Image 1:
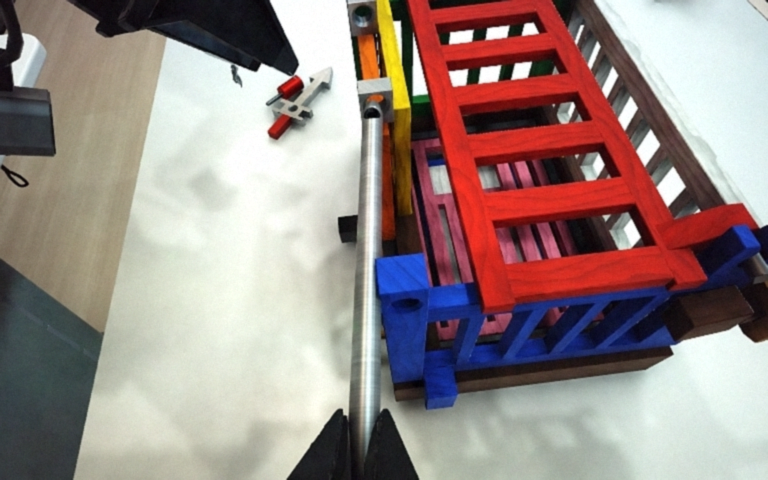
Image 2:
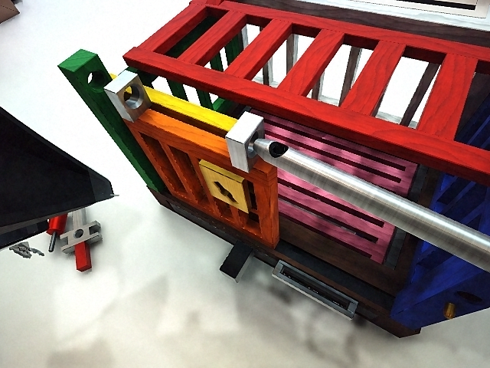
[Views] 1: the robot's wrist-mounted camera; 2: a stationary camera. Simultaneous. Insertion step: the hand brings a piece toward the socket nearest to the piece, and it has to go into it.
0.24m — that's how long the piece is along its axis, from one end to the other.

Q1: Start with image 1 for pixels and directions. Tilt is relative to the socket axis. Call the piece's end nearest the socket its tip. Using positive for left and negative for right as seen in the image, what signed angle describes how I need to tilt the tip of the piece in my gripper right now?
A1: 6°

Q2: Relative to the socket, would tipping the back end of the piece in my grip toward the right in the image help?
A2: Yes

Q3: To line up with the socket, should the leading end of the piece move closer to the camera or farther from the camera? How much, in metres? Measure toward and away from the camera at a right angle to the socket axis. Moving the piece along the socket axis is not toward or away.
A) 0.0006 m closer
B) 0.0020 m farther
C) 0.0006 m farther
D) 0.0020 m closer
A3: B

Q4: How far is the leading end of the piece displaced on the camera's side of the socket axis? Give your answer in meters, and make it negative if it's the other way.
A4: +0.0020

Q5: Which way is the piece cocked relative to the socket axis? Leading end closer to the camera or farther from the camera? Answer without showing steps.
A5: farther

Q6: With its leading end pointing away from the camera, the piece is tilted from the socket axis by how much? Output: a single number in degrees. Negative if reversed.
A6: +3

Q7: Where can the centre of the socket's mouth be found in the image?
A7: (376, 105)

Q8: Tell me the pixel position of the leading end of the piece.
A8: (372, 104)

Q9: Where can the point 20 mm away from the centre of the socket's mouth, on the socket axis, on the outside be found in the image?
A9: (381, 140)

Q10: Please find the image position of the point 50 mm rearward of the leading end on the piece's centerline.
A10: (370, 200)

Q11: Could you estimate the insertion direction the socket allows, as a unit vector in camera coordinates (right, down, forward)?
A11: [-0.11, -0.85, 0.52]

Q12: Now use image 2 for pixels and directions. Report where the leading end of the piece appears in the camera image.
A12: (256, 144)

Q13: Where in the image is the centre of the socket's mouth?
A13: (255, 143)

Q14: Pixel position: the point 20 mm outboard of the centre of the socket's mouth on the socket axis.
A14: (305, 162)

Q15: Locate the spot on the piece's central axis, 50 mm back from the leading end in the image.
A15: (398, 211)

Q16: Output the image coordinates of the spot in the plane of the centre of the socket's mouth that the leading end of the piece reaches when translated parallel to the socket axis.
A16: (252, 142)

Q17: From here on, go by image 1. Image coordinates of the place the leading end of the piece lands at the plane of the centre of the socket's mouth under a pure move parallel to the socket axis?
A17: (372, 102)
